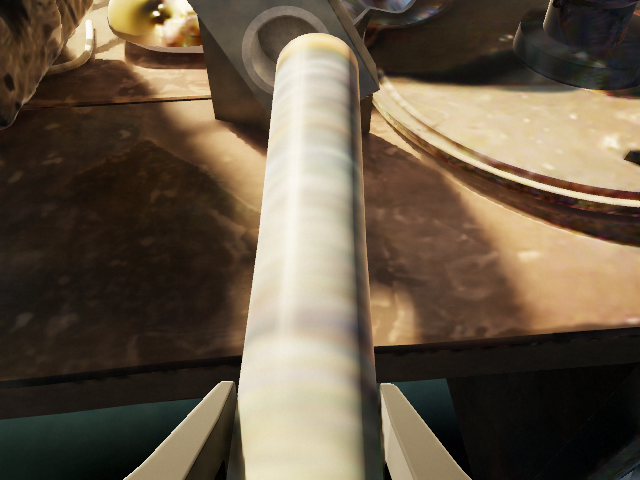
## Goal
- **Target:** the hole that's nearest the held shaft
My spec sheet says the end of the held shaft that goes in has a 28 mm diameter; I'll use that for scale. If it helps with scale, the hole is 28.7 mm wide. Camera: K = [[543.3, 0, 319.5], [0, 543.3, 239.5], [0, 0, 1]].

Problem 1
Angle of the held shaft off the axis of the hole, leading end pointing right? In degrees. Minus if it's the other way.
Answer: -2

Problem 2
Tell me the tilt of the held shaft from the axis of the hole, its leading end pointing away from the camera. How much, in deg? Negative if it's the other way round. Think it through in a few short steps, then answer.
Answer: If it were straight, the held shaft would be seen about 20° from end-on
It's seen about 32° from end-on
Its rear end leans 32 - 20 = 12° away from the camera, so its leading end points towards the camera
Answer: -12

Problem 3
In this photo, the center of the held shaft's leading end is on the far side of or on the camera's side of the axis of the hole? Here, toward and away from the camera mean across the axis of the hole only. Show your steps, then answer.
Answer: Leading end at (317, 69), hole at (287, 54)
Gap along the axis ≈ 23.6 mm
Pushed straight in, it lands at (319, 47)
Its miss has a component of 11.7 px towards the camera
Scale that way ≈ 2.64 px/mm
Offset = 11.7 / 2.64 = 4.4 mm
Answer: Camera's side

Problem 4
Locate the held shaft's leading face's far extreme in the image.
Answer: (311, 103)

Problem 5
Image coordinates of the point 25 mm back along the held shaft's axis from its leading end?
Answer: (316, 114)

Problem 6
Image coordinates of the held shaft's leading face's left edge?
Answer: (276, 64)

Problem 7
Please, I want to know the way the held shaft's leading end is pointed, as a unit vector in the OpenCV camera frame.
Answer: [0.01, -0.76, 0.65]

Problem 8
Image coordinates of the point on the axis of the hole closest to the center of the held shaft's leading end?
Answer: (283, 77)

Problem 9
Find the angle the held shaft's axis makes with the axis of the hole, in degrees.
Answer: 12
